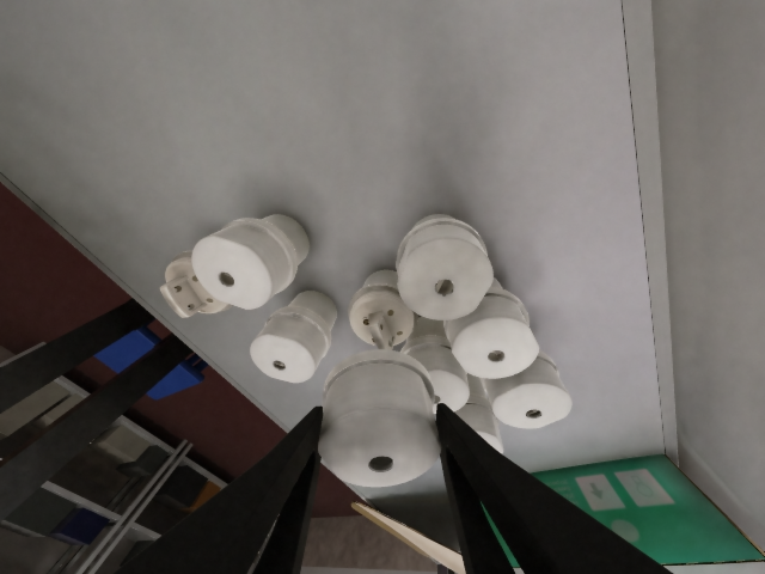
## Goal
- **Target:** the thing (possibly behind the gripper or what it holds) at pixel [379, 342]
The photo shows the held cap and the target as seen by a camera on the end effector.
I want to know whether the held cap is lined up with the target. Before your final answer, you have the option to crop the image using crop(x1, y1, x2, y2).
crop(290, 320, 490, 520)
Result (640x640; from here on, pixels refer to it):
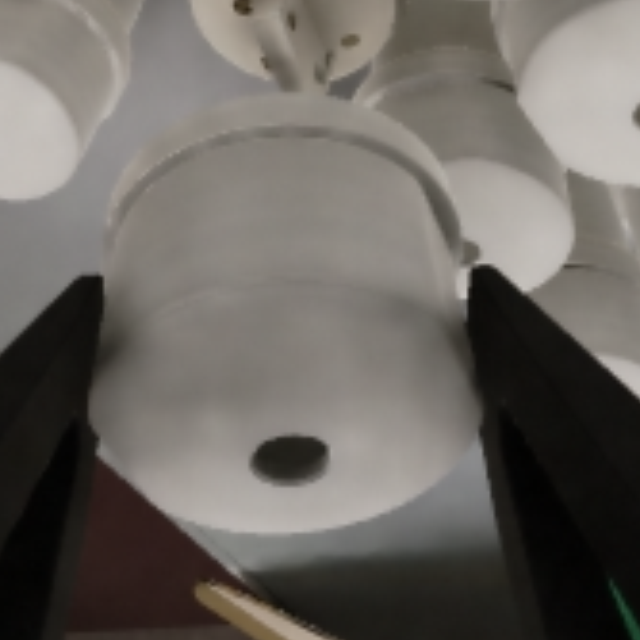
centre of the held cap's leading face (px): (282, 230)
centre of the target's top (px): (286, 71)
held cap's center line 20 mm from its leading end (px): (287, 362)
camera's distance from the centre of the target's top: 14.5 cm
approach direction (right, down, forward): [0.13, -0.49, 0.86]
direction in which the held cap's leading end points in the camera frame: [-0.05, -0.41, 0.91]
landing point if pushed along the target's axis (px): (308, 73)
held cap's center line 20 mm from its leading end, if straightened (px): (258, 370)

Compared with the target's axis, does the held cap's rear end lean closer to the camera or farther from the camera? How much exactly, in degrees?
7.0° closer

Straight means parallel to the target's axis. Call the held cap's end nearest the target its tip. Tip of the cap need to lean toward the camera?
Yes

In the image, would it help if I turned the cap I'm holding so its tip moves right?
Yes

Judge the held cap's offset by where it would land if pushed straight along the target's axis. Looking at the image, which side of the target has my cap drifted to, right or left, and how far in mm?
Right, 4 mm

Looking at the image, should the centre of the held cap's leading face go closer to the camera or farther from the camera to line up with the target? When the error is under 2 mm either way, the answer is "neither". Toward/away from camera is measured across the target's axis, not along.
neither
